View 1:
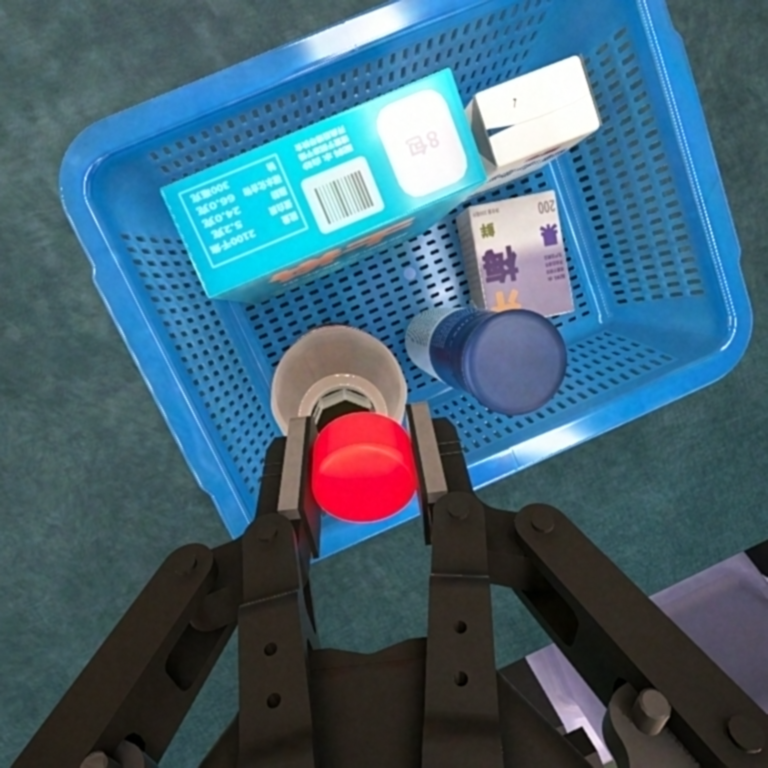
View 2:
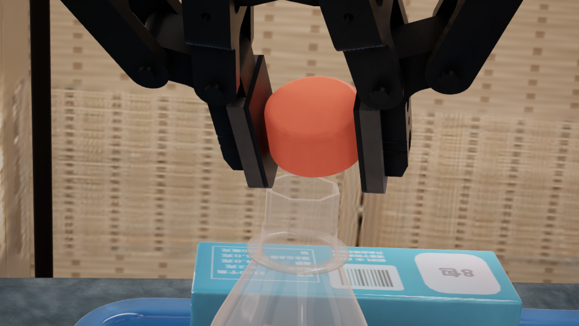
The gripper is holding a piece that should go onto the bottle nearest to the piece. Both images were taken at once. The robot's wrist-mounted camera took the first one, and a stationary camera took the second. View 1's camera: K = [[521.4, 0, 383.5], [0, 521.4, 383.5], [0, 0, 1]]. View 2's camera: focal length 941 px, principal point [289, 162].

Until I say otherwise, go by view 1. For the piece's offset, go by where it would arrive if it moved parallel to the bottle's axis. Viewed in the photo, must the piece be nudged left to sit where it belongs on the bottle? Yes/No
Yes

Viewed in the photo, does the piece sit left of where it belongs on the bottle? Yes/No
No

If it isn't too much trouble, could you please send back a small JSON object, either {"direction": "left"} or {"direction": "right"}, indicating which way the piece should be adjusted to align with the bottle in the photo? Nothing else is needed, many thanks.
{"direction": "left"}

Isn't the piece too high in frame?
No

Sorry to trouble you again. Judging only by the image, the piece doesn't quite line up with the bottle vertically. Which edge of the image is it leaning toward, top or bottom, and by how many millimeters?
Bottom, 2.2 mm

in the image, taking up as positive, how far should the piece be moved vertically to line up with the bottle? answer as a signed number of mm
+2.2 mm

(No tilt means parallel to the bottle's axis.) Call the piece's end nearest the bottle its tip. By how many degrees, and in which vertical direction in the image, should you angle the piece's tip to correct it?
25.1° down

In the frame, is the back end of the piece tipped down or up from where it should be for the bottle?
down

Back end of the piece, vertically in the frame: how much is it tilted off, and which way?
25.1°, down
